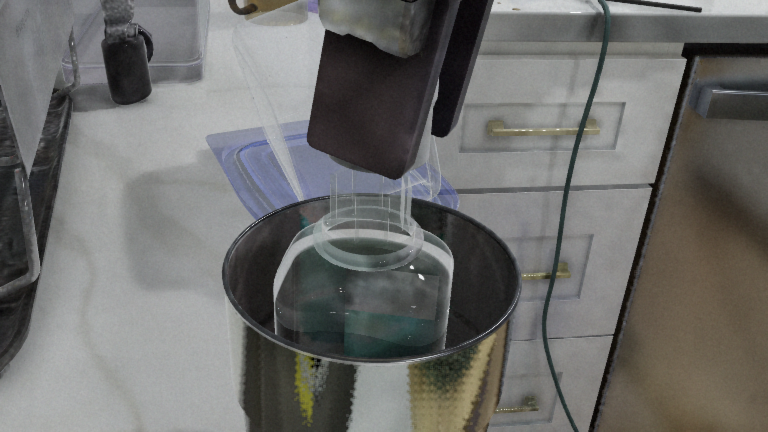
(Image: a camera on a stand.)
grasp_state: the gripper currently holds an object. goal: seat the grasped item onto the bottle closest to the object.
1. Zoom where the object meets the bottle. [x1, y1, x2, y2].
[300, 80, 480, 260]
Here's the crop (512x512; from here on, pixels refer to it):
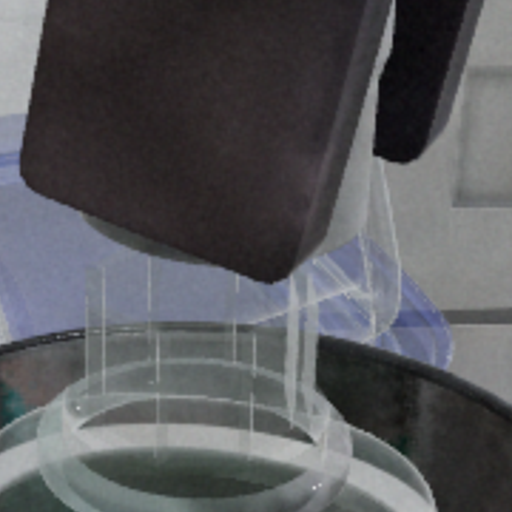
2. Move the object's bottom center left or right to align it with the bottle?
left
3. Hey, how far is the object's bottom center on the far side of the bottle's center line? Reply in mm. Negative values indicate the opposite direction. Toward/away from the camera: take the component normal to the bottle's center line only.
11.0
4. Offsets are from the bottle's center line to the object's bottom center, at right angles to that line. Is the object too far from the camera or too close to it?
Too far from the camera, by 11.0 mm.
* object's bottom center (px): [220, 204]
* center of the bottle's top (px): [200, 286]
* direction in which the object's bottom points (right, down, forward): [-0.07, 0.87, 0.49]
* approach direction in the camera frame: [-0.04, 0.87, 0.49]
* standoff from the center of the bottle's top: 1.6 mm
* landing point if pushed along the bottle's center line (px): [219, 223]
